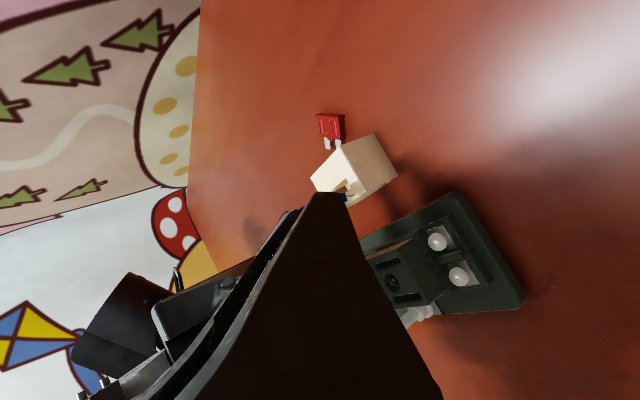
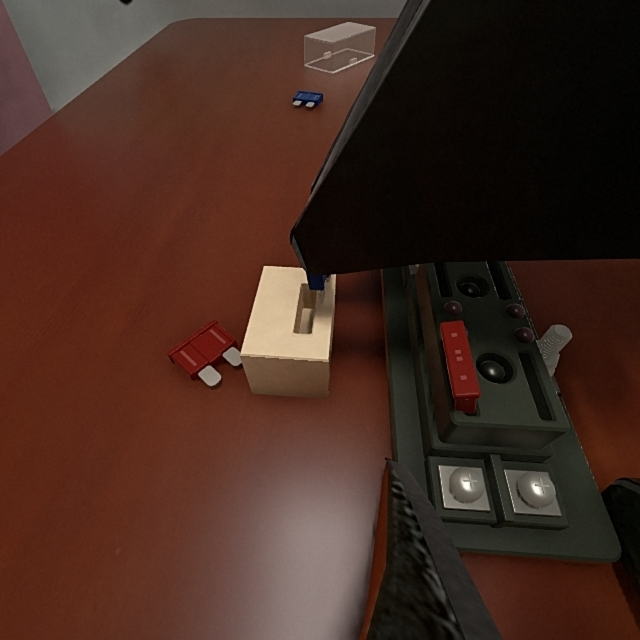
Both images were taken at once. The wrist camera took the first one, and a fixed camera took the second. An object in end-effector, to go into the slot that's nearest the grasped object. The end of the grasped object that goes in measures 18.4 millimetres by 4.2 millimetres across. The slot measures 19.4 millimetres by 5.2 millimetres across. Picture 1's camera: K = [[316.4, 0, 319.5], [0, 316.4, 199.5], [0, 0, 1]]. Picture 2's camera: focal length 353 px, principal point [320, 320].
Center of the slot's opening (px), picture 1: [339, 190]
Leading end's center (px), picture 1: [346, 198]
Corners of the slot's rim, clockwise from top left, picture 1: [327, 193], [345, 178], [351, 187], [332, 202]
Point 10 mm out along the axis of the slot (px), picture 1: [322, 198]
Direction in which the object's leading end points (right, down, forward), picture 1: [0.78, -0.21, 0.59]
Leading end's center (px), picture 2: [325, 289]
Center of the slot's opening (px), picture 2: [306, 307]
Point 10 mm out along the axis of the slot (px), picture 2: [304, 282]
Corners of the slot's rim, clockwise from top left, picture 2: [301, 283], [317, 284], [311, 334], [292, 333]
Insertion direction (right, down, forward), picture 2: [0.01, 0.63, 0.78]
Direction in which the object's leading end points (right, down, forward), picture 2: [0.12, 0.71, 0.69]
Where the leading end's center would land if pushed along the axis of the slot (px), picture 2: [325, 295]
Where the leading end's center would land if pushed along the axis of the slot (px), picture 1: [349, 196]

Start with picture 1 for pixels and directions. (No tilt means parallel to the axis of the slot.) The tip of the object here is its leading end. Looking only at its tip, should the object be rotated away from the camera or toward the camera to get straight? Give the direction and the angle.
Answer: Toward the camera, 6°

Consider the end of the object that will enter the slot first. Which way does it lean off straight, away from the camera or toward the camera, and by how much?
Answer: Away from the camera, 6°

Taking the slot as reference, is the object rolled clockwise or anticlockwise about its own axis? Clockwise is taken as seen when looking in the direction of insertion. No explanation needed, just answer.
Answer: Clockwise

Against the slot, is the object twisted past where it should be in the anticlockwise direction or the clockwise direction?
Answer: clockwise

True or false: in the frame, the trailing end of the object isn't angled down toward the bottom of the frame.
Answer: True

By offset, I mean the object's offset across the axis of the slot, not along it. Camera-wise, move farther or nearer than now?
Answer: Farther

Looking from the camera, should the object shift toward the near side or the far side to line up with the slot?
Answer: Far side

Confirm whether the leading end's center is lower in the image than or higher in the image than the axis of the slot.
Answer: Lower

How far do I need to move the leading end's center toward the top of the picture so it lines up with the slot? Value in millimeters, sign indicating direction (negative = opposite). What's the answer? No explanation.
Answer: 4.7

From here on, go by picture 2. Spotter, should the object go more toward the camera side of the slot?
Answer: Yes

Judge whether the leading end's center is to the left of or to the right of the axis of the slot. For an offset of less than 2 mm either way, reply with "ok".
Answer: Right

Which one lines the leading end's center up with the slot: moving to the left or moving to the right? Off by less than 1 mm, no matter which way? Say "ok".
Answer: Left
